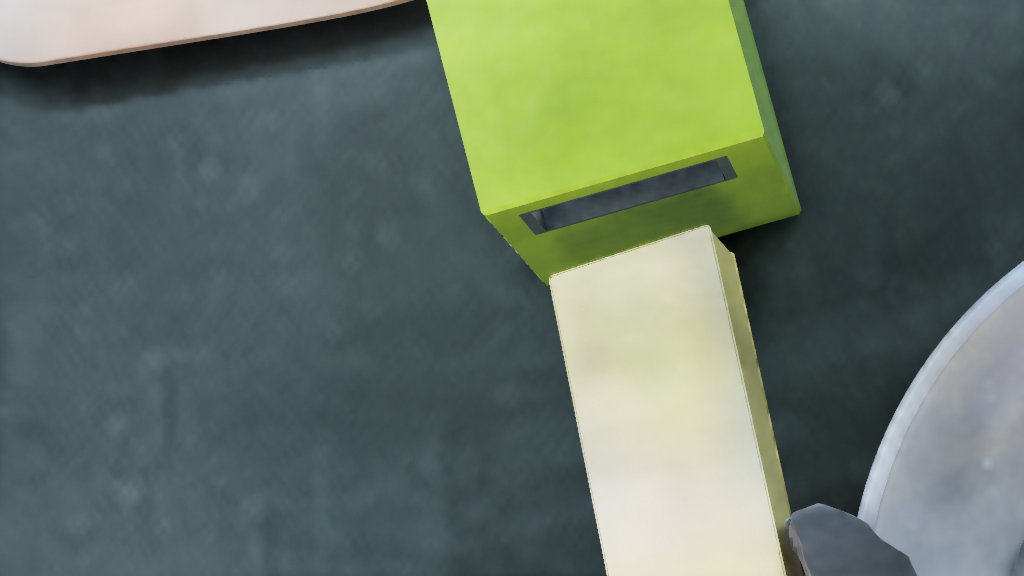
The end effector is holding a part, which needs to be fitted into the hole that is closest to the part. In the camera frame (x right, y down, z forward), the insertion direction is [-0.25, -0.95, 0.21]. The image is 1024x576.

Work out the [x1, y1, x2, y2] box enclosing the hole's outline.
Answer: [530, 160, 726, 230]
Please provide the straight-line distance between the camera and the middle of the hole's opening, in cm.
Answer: 57.1 cm
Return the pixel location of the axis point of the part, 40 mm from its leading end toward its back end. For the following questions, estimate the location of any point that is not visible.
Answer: [695, 523]
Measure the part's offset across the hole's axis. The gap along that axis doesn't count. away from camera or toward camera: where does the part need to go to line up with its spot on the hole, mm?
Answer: away from camera, 3.4 mm
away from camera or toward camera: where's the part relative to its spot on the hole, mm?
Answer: toward camera, 3.4 mm
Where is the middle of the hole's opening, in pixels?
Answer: [629, 196]
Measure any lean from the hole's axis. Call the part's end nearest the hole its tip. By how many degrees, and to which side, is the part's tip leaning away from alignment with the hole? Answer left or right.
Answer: 3 degrees, right
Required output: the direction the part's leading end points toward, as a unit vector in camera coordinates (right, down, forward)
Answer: [-0.17, -0.89, 0.42]
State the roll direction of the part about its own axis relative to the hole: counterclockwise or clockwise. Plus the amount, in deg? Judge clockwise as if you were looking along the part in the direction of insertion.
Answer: Counterclockwise, 9°
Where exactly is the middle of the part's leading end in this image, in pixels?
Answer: [641, 263]
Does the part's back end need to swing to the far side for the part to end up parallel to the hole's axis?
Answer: Yes
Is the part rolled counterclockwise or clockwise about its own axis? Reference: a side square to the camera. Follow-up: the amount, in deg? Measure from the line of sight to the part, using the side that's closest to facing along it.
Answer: Counterclockwise, 15°
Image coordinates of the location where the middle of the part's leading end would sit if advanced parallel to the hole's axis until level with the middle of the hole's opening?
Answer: [622, 192]
